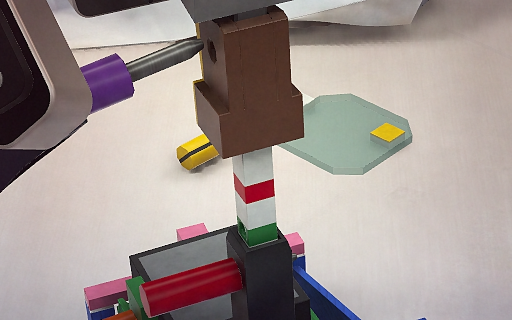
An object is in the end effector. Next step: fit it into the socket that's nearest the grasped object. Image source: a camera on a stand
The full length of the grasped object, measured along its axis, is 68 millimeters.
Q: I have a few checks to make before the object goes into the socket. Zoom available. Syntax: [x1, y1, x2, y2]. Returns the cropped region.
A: [120, 0, 240, 120]
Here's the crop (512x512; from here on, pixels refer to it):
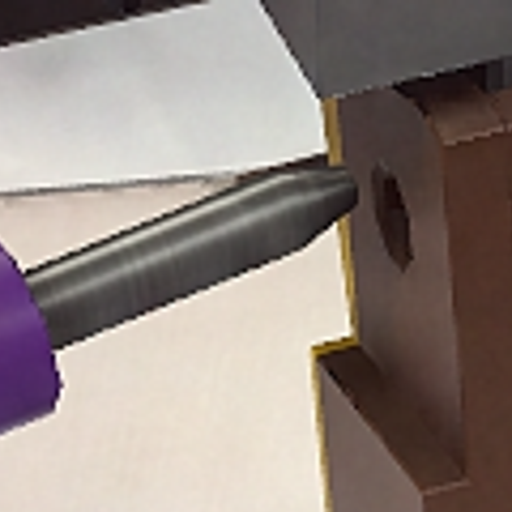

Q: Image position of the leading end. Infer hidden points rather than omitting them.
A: [350, 184]

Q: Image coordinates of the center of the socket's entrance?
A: [392, 215]

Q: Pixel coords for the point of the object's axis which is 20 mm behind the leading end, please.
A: [132, 273]

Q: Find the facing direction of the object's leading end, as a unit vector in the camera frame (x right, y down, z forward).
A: [0.87, -0.39, 0.29]

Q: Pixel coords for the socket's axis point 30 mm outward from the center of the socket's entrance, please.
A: [45, 300]

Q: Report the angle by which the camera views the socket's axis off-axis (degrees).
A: 74

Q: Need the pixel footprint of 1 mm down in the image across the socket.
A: 12.2

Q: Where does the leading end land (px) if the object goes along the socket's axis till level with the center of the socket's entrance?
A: [380, 176]

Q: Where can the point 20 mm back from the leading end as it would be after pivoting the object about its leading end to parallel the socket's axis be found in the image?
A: [119, 240]
